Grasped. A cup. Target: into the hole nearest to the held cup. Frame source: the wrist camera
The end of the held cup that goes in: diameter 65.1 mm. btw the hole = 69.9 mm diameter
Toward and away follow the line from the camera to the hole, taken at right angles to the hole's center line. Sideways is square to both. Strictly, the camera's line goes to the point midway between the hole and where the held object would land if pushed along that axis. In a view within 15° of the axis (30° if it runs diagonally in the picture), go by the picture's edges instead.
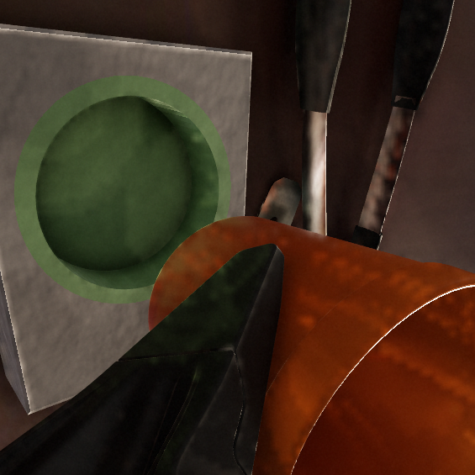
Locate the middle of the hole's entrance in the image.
(139, 200)

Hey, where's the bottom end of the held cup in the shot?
(232, 302)

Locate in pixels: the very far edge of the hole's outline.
(204, 242)

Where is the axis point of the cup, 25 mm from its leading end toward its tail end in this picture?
(272, 332)

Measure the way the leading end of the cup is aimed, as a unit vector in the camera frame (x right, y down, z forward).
[-0.56, -0.37, 0.74]

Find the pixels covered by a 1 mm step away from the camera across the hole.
2.6

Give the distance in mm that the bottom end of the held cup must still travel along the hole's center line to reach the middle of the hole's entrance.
42.5 mm

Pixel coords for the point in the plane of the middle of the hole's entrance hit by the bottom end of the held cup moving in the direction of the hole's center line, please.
(170, 261)

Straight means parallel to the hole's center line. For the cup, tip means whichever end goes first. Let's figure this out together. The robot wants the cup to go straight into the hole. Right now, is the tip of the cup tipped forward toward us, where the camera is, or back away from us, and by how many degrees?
Back away from us, 8 degrees.

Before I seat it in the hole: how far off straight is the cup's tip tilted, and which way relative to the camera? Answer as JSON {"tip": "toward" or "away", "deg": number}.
{"tip": "away", "deg": 8}

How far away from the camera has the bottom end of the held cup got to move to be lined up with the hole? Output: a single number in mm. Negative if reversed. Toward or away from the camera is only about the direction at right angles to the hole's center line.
-25.4

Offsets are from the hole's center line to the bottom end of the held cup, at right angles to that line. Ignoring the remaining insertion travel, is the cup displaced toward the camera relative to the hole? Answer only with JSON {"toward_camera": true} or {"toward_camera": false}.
{"toward_camera": false}
